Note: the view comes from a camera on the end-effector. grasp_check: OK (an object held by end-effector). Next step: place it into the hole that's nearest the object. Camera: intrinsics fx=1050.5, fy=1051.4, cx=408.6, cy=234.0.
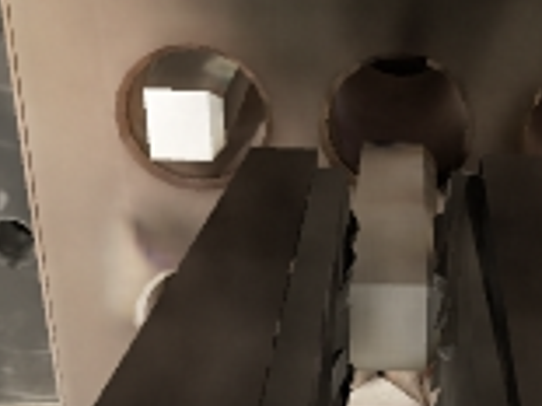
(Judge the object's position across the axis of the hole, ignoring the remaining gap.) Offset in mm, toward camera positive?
-4 mm
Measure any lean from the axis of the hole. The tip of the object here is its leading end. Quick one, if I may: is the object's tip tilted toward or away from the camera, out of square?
Away
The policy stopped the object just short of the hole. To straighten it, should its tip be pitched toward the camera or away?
Its tip should be pitched toward the camera.
